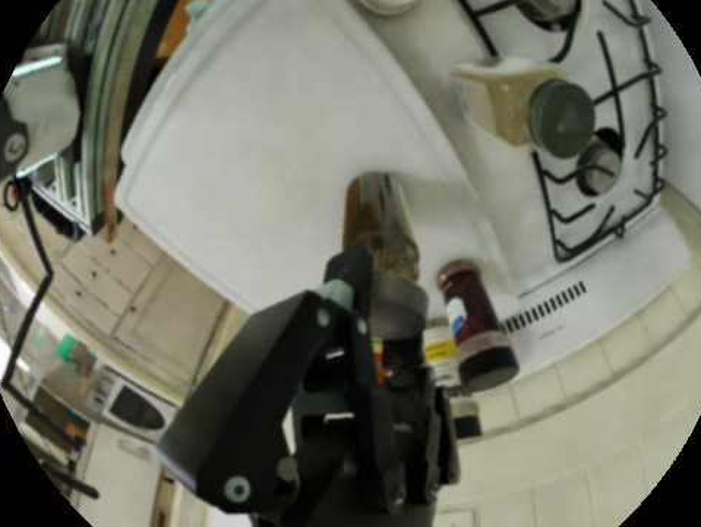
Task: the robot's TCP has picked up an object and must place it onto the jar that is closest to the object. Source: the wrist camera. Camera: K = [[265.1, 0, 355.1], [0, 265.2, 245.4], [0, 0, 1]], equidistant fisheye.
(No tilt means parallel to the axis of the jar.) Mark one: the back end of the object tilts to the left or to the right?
left
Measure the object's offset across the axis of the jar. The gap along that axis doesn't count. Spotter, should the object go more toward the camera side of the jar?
Yes
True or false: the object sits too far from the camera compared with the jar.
True
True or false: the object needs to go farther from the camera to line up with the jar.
False
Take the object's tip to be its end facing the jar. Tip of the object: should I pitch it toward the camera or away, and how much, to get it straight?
Away, 8°
